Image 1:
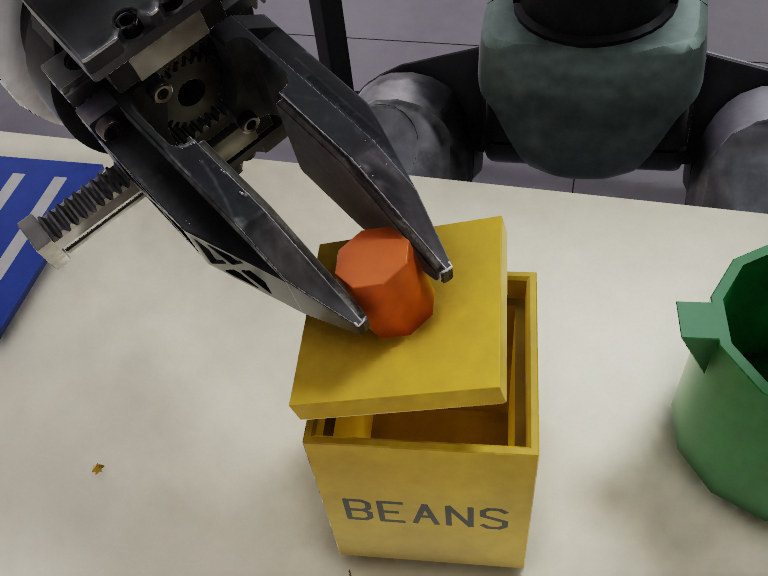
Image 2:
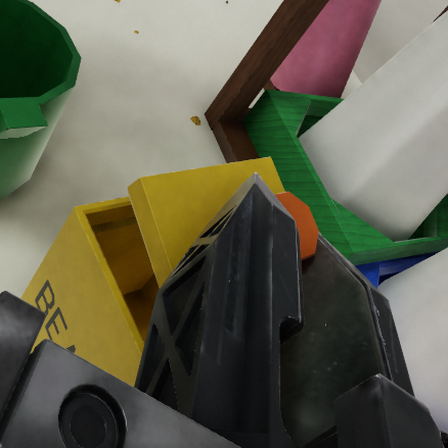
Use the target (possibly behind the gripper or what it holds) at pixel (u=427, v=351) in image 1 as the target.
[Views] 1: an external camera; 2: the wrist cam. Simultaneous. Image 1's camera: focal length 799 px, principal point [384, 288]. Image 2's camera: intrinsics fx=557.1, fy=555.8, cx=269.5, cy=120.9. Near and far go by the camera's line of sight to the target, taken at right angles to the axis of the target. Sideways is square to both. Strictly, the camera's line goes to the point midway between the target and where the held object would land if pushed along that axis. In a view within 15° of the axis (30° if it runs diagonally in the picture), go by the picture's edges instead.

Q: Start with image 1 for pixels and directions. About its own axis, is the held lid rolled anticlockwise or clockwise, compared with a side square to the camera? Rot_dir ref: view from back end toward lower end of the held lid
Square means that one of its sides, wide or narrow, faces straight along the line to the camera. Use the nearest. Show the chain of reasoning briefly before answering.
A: Across its lower end, its midline runs from [319, 337] to [507, 315]
Square to the camera, that would run from [322, 374] to [497, 280]
So it's rolled about 27° clockwise
Answer: clockwise
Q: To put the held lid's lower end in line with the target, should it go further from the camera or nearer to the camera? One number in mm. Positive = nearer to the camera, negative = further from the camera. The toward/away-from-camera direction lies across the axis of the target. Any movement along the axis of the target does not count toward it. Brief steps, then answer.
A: Image 1: lower end at [409, 327], target at [427, 351]
Image 2: lower end at [225, 258], target at [199, 267]
Let g be the gap along the axis, d the offset away from image 1's camera, and s the offset to the right in image 1
s ≈ -3.5 mm
In image 1 it looks 5.8 mm out along the axis: 0.57 g + 0.82 d + 0.01 s = 5.8
In image 2 it looks 6.2 mm out along the axis: 0.66 g - 0.73 d + 0.19 s = 6.2
Solving: g = 10.3 mm, d = -0.1 mm
Answer: -0.1
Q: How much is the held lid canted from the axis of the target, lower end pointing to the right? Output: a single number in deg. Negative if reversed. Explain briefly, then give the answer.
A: Lower end at [409, 327]
20 mm back along its center line: [381, 273]
If it were straight, that would be at [404, 270]
The difference has a component of 23.3 px to the left
At about 4.77 px/mm, that's 23.3 / 4.77 = 4.9 mm
Its back end leans asin(4.9 / 20) = 14° that way, so its lower end points to the right
Answer: 14
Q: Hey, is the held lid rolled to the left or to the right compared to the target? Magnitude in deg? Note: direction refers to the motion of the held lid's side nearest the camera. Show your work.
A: Across its lower end, its midline runs from [319, 337] to [507, 315]
Matched to the target, that would run from [319, 337] to [507, 316]
So it's rolled about 0°
Answer: 0°
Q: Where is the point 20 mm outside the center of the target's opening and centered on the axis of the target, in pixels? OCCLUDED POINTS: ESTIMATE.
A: [423, 299]
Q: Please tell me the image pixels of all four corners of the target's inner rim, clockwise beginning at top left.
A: [342, 272], [528, 277], [529, 447], [312, 435]
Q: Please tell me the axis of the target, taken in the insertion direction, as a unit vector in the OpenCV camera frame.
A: [0.09, 0.63, 0.77]
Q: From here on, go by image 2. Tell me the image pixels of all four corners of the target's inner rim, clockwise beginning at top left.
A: [84, 211], [222, 183], [303, 318], [165, 388]
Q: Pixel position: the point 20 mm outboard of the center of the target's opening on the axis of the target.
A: [235, 227]
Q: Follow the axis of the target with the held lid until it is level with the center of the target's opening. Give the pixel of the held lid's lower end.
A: [207, 278]
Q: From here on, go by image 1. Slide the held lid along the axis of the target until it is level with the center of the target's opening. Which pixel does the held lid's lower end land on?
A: [412, 353]
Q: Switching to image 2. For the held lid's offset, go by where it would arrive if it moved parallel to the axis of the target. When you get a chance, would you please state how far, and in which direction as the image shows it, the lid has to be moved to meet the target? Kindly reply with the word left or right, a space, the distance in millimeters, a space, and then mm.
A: left 3.5 mm
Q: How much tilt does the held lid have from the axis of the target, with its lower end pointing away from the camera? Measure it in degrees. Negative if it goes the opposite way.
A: 4
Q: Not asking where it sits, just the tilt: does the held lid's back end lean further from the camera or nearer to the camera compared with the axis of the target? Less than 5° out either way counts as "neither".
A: neither
